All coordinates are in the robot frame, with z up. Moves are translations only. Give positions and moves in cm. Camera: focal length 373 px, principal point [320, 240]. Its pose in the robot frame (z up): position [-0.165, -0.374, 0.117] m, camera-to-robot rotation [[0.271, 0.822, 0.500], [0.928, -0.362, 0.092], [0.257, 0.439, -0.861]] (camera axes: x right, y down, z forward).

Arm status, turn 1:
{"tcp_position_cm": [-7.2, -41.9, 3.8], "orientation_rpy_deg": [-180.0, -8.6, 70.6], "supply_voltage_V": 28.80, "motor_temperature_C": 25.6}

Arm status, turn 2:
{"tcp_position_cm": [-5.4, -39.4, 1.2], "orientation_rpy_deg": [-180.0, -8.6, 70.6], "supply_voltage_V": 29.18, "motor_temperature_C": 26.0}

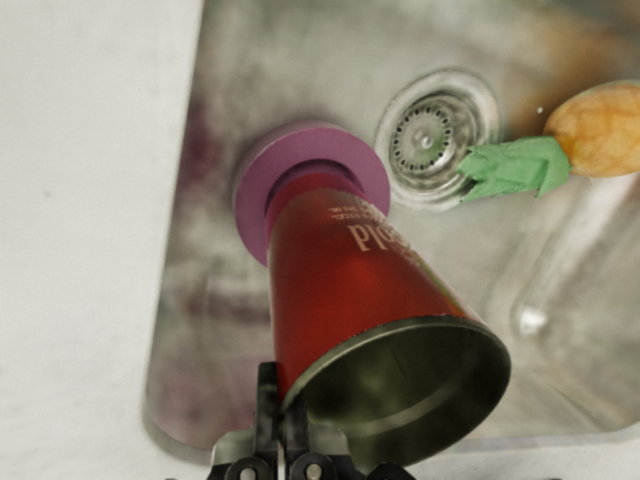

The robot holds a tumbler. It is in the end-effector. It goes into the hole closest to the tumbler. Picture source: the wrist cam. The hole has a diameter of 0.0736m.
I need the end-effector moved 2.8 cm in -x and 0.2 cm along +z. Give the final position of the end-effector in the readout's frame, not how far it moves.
[-8.2, -39.4, 1.4]
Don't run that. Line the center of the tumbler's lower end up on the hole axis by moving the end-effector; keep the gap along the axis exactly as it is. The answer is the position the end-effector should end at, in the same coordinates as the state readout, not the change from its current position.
[-5.3, -39.0, 1.2]
